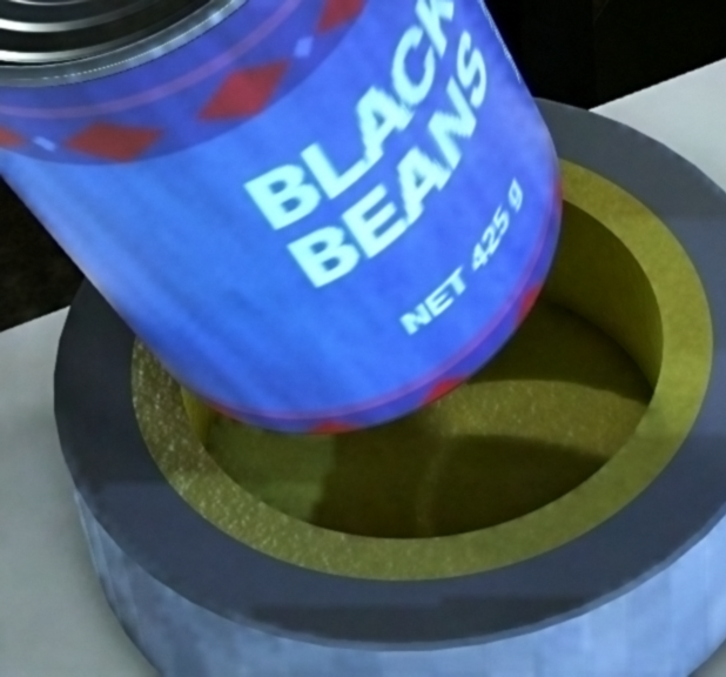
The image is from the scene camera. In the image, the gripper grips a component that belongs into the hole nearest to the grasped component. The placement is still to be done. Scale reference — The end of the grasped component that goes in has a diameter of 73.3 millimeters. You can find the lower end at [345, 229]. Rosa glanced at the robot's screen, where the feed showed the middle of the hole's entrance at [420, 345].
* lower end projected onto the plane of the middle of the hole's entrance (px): [354, 290]
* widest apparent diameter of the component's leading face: 451 px
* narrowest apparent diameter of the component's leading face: 377 px

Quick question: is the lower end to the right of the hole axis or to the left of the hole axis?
left
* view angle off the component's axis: 33°

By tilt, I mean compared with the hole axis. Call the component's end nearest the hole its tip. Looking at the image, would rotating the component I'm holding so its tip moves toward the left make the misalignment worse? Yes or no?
No

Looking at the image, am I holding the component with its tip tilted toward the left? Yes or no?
No

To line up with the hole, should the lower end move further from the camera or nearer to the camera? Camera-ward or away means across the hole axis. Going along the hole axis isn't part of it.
nearer

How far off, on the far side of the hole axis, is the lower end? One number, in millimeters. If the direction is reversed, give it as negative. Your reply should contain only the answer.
+14.1
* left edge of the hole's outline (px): [179, 379]
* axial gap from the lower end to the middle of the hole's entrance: 14.6 mm

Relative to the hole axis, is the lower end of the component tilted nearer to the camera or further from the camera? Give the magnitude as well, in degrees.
further, 13°

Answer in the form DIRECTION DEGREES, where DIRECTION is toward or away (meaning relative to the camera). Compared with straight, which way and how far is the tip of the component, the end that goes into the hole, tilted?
away 13
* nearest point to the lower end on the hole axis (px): [412, 285]
